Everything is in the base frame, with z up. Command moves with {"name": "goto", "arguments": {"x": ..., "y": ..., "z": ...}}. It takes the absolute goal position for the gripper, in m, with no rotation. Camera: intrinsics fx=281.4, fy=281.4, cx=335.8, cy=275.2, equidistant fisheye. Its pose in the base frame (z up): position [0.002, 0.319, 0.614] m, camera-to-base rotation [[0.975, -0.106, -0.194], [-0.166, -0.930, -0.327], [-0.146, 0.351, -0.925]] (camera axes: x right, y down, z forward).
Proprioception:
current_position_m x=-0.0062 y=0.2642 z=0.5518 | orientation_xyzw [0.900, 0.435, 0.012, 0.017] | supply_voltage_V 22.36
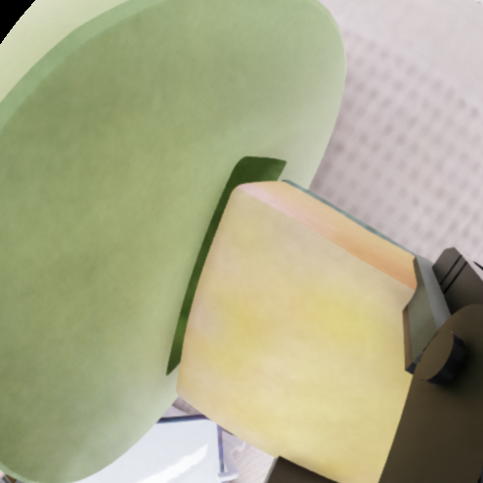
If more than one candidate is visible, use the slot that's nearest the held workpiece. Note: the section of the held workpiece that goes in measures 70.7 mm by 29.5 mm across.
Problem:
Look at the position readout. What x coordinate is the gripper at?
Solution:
-0.0062 m
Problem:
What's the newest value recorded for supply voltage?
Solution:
22.36 V
